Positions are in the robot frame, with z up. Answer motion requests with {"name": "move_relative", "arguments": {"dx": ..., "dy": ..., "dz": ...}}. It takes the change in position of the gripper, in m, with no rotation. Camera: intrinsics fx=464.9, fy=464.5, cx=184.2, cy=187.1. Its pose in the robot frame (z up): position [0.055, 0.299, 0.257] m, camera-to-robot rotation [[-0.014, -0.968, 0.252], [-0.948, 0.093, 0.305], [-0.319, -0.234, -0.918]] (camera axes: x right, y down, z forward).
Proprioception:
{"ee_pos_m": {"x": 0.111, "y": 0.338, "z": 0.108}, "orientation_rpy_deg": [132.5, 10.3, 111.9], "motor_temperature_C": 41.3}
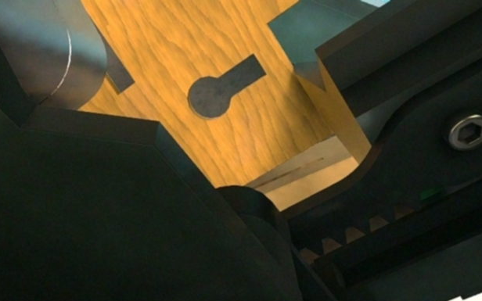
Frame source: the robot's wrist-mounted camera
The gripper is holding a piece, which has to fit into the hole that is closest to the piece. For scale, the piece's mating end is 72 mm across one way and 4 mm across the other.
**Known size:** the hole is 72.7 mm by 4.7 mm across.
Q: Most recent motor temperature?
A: 41.3 C
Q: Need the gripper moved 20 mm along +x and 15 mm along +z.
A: {"name": "move_relative", "arguments": {"dx": 0.020, "dy": 0.000, "dz": 0.015}}
